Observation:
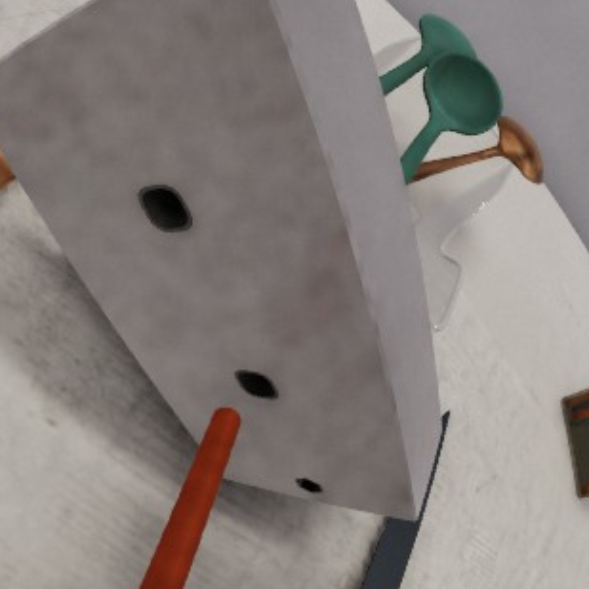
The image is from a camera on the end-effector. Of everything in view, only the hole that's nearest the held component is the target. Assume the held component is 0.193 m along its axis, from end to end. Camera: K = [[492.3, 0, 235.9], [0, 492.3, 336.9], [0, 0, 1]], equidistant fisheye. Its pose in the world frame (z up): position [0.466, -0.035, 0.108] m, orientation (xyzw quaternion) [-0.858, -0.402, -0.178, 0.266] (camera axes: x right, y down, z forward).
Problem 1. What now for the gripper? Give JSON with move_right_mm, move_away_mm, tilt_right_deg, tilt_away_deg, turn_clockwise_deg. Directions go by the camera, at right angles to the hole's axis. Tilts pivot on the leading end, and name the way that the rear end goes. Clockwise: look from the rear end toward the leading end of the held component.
{"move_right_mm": 2.0, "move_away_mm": 2.9, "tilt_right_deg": -7, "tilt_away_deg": 4, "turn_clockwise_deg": 0}

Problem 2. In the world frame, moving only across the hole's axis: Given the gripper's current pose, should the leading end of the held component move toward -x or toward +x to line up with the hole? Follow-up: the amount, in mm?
+x, 3 mm

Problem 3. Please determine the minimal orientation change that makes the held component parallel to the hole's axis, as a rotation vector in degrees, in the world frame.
[6, 1, -5]

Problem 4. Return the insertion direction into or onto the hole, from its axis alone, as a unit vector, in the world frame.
[-0.24, 0.97, 0.00]
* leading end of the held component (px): (229, 412)
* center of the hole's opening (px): (256, 385)
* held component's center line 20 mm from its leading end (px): (192, 509)
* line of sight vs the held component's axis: 60 deg
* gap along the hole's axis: 10 mm
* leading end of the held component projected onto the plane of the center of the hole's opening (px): (251, 373)
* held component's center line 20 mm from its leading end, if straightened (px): (177, 505)
